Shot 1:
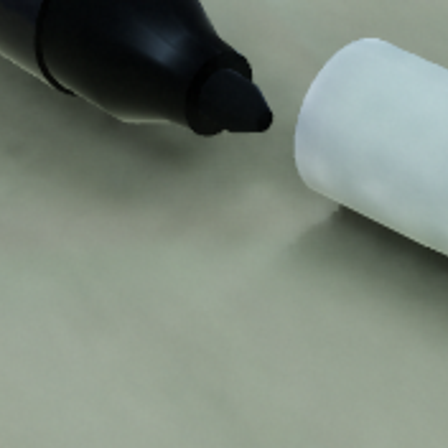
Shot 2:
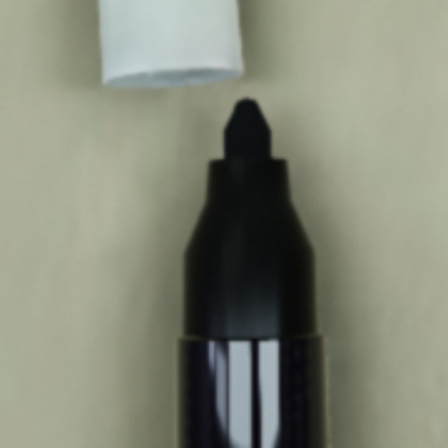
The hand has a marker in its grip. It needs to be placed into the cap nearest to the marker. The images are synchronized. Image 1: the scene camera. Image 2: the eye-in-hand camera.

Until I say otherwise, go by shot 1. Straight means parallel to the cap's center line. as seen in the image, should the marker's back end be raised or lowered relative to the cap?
it should be lowered.
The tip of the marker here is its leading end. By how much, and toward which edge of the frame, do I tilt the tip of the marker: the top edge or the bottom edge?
4° toward the top edge
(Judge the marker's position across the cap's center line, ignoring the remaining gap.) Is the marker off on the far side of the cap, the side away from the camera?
No
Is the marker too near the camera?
Yes
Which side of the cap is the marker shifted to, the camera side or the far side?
The camera side, 6.8 mm.
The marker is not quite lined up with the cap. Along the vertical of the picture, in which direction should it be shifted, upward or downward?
Upward
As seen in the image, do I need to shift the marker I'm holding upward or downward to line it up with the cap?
upward
